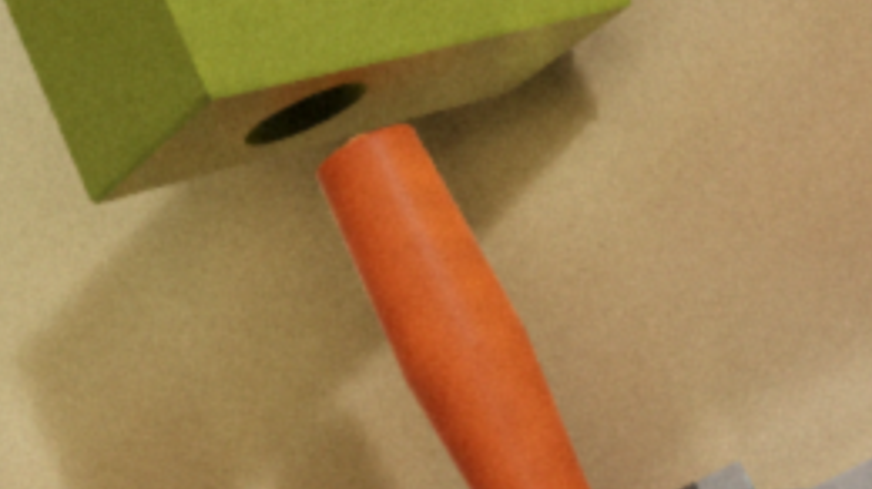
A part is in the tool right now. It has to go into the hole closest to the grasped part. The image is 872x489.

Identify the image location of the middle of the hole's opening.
(306, 114)
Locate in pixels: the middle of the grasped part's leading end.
(356, 135)
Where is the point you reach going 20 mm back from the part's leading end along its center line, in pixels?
(436, 297)
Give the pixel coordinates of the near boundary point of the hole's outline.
(299, 100)
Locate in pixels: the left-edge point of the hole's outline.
(244, 143)
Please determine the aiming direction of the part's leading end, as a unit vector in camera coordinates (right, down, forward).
[-0.45, -0.86, 0.25]
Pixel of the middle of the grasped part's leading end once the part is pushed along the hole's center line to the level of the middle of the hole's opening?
(338, 98)
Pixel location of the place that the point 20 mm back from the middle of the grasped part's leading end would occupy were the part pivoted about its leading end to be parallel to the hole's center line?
(434, 299)
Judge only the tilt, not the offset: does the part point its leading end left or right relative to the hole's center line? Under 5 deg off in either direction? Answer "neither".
neither
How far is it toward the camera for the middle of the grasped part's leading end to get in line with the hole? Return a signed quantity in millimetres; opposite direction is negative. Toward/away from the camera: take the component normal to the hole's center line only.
-0.2
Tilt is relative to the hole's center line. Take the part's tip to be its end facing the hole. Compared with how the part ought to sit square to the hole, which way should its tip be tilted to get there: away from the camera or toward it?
Toward it
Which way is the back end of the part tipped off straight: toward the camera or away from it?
The back end is tipped toward the camera.
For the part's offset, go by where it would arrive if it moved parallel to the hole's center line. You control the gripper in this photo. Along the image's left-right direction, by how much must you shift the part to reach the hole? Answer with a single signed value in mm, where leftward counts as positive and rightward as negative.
+3.9 mm
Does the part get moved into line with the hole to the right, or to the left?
left
